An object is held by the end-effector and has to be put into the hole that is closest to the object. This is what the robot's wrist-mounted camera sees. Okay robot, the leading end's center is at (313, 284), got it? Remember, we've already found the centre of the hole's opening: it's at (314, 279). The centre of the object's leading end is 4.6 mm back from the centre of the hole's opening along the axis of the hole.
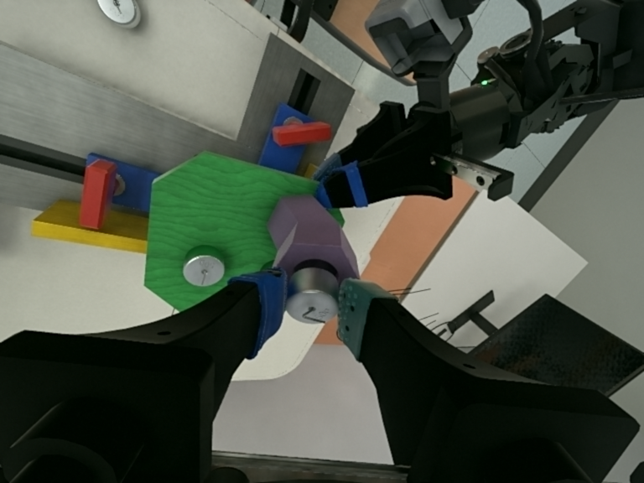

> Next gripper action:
Swing the object's tail end 9.9° toward the viewer, pivoting on its leading end. Then guide it straight in.
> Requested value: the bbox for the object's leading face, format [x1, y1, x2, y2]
[289, 266, 338, 300]
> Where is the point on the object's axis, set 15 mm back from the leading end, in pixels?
(311, 309)
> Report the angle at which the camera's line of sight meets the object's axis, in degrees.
48.2
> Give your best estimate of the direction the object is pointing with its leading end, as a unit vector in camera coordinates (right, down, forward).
[0.03, -0.62, 0.78]
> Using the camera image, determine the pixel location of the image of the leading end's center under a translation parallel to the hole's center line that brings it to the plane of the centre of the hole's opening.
(314, 279)
